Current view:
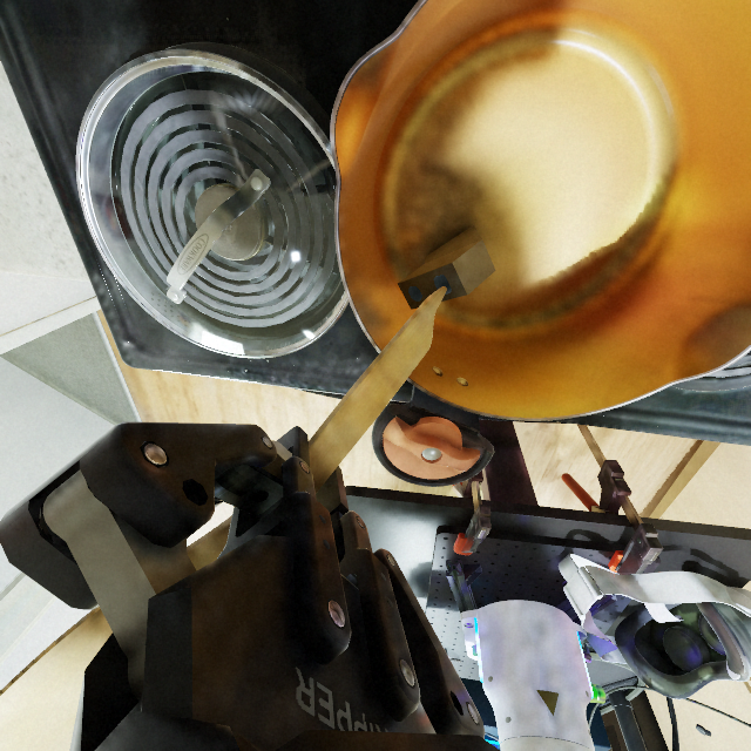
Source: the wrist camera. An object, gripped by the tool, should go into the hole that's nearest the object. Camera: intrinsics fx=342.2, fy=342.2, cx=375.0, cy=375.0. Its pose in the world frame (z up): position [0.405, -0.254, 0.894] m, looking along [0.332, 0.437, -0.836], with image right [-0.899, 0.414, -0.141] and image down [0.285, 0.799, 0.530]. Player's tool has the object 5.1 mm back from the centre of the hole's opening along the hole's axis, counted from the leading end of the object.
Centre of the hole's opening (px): (442, 284)
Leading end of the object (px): (443, 288)
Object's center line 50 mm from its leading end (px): (405, 334)
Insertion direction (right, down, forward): [0.67, -0.59, 0.44]
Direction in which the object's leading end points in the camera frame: [0.55, -0.67, 0.50]
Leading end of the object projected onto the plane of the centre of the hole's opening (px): (448, 284)
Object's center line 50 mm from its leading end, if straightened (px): (395, 328)
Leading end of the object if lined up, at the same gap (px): (438, 288)
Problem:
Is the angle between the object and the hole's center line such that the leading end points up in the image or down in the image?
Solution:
Up
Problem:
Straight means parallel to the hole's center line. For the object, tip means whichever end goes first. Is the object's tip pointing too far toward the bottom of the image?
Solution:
No
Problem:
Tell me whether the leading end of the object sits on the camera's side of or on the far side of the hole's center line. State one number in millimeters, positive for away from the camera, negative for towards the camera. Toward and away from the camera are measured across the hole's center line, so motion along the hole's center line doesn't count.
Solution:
-4.3
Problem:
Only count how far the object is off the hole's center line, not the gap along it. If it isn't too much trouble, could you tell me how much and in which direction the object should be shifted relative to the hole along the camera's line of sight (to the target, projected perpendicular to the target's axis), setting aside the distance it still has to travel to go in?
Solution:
4.3 mm away from the camera
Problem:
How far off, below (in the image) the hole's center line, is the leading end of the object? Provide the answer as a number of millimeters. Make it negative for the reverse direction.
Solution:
2.5
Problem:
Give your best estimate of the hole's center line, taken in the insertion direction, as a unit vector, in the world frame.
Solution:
[-0.63, 0.00, -0.78]
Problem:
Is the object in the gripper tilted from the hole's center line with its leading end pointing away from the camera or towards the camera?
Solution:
Away
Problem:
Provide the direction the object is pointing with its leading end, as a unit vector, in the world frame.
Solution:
[-0.52, -0.09, -0.85]
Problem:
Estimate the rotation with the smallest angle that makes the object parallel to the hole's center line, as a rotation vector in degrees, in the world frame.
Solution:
[4, 8, -3]
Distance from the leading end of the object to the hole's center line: 5.0 mm
